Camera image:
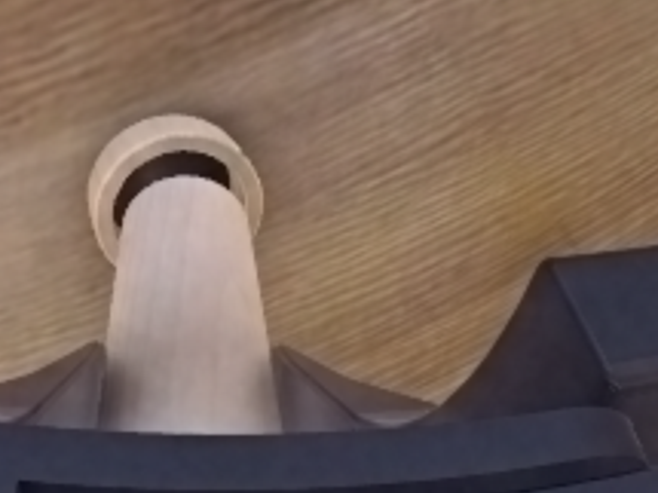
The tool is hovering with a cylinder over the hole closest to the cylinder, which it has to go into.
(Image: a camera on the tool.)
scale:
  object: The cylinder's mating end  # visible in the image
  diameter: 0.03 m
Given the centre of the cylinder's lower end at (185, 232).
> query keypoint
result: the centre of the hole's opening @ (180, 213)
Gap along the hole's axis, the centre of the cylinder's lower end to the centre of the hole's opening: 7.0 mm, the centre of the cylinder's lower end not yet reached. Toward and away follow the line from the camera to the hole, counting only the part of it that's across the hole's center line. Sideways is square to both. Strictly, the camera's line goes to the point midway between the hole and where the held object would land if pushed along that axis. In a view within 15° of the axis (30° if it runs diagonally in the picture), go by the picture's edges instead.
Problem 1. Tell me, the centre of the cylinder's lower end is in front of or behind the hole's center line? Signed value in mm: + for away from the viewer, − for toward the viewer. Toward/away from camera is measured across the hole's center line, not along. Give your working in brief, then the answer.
Leading end at (185, 232), hole at (180, 213)
Gap along the axis ≈ 7.0 mm
Pushed straight in, it lands at (179, 220)
Its miss has a component of 6.0 px away from the viewer
Scale that way ≈ 3.61 px/mm
Offset = 6.0 / 3.61 = 1.7 mm
Answer: +1.7
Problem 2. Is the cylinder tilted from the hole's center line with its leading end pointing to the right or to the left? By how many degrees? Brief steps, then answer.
Leading end at (185, 232)
50 mm back along its center line: (186, 353)
If it were straight, that would be at (240, 342)
The difference has a component of 53.2 px to the left
At about 5.38 px/mm, that's 53.2 / 5.38 = 9.9 mm
Its back end leans asin(9.9 / 50) = 11° that way, so its leading end points to the right
Answer: 11 deg right
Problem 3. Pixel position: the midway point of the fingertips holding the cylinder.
(183, 362)
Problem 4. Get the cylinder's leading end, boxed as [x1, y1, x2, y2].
[121, 175, 248, 285]
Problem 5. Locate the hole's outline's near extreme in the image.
(152, 156)
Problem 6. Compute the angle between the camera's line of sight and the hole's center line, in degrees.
27
